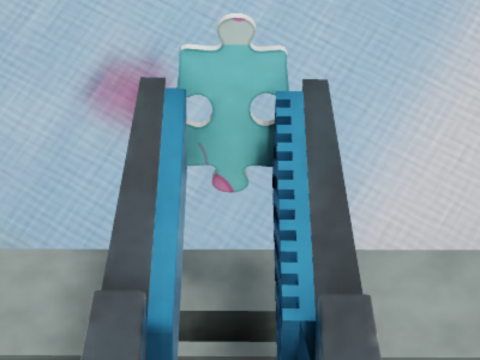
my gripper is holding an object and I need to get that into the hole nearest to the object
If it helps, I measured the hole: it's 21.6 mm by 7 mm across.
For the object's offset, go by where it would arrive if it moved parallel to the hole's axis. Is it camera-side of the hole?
No.
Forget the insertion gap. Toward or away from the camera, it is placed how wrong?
Too far away from the camera
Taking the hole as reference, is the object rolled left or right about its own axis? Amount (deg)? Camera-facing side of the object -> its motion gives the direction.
0°
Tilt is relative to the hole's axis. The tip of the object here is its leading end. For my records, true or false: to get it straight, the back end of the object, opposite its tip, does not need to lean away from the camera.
True
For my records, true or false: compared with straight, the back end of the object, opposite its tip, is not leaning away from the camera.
False
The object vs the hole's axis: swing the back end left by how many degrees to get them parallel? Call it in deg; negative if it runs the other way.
+1
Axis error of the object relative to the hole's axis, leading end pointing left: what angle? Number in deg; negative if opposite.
+1
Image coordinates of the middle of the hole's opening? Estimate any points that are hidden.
[243, 326]
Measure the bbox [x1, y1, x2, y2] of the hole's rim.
[175, 310, 311, 342]
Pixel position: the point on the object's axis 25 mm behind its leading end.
[233, 42]
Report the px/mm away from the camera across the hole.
4.4
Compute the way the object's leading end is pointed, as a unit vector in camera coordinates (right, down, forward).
[0.00, 0.83, 0.56]
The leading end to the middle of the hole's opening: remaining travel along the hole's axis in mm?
27.8 mm
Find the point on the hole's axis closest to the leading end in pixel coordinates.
[243, 193]
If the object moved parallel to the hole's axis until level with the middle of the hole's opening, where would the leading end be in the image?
[231, 322]
